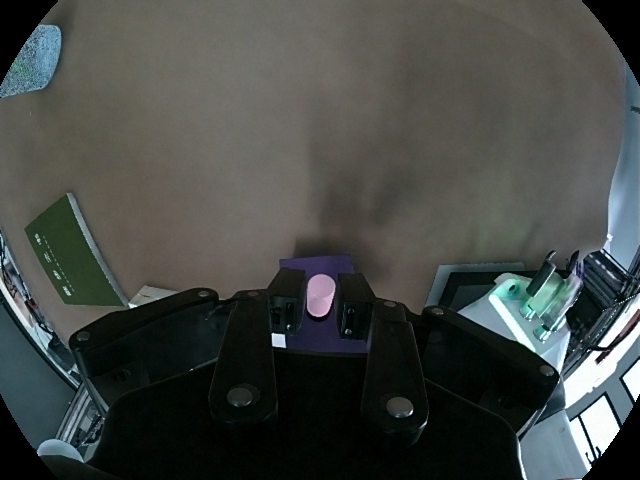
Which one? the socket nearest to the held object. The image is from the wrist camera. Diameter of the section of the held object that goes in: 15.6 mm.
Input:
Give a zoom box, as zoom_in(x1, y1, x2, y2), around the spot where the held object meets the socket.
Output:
zoom_in(270, 260, 370, 360)
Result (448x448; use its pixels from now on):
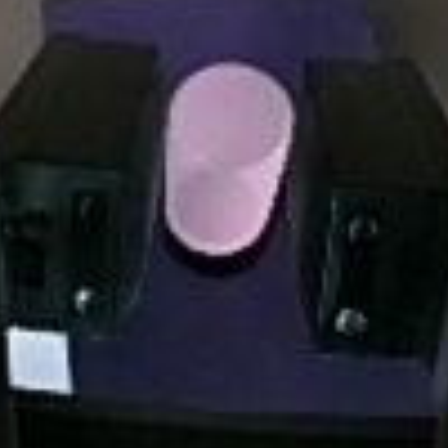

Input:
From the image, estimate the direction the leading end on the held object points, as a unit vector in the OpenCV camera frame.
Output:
[-0.06, 0.58, 0.81]

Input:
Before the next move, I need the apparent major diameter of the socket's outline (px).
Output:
109 px

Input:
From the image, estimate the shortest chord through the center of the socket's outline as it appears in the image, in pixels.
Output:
100 px

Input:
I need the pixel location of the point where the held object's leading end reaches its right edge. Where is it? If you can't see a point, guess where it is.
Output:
[267, 214]

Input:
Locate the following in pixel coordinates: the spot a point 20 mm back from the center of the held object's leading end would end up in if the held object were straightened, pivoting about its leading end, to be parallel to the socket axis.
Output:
[225, 153]

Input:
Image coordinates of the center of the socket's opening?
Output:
[217, 226]

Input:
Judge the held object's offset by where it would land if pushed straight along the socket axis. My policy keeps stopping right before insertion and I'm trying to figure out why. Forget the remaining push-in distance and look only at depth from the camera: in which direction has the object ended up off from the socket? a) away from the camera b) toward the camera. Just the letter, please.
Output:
a

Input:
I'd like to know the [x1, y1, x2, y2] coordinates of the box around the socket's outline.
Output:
[162, 176, 271, 277]
